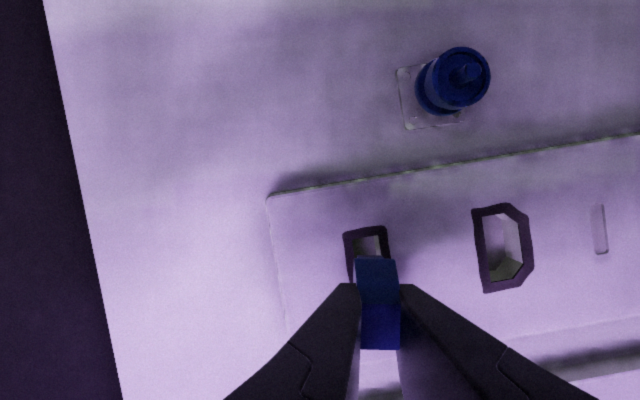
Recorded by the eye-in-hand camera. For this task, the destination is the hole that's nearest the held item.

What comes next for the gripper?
Swing the held item's back end 3 deg to the right and 2 deg toward the top of the picture, pivoting on its leading end. Roll it 10 deg anticlockwise, as seen from its back end. Move the held item 1.2 mm to the right and 3.6 mm toward the top of the picture. Then push it straight in.
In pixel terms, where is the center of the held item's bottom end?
(369, 290)
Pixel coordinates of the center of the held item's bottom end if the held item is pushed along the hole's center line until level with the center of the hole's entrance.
(366, 285)
